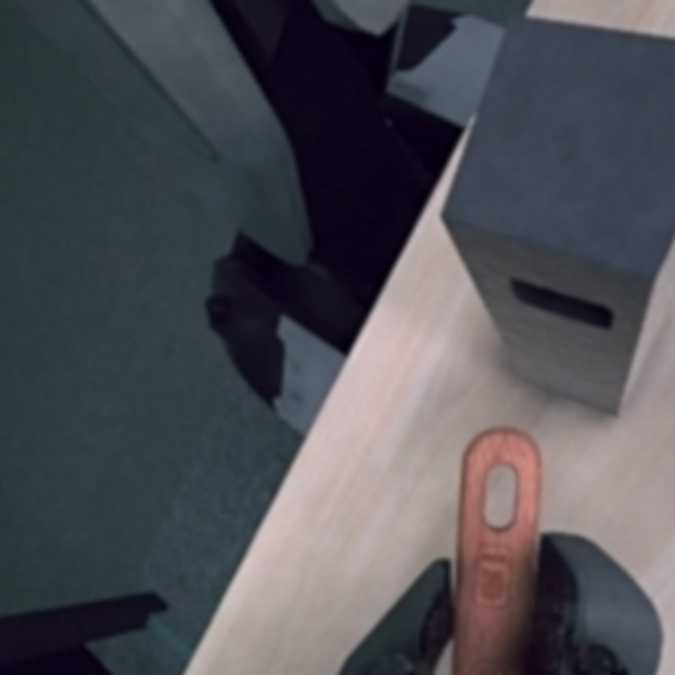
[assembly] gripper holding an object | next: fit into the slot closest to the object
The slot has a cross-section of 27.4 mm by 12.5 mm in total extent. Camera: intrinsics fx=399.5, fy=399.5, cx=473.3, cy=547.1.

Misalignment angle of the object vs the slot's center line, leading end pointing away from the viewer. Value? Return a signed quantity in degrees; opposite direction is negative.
+1
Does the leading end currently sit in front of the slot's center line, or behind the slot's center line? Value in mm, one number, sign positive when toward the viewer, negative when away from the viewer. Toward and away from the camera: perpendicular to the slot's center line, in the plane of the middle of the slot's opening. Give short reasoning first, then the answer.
Leading end at (504, 428), slot at (561, 304)
Gap along the axis ≈ 31.1 mm
Pushed straight in, it lands at (548, 324)
Its miss has a component of 23.2 px away from the viewer
Scale that way ≈ 1.53 px/mm
Offset = 23.2 / 1.53 = 15.2 mm
=> -15.2
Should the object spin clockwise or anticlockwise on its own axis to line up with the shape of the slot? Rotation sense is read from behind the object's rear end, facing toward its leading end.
Anticlockwise
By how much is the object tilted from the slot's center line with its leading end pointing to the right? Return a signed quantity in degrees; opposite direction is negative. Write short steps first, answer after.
Leading end at (504, 428)
50 mm back along its center line: (493, 587)
If it were straight, that would be at (442, 574)
The difference has a component of 51.8 px to the right
At about 3.07 px/mm, that's 51.8 / 3.07 = 16.9 mm
Its rear end leans asin(16.9 / 50) = 20° that way, so its leading end points to the left
=> -20
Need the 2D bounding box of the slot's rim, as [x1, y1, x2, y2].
[509, 278, 613, 329]
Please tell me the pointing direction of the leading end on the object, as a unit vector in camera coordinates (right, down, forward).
[0.06, -0.98, -0.17]
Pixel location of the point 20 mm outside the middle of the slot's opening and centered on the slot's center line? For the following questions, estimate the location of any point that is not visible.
(528, 383)
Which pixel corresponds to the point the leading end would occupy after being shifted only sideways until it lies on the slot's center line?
(510, 424)
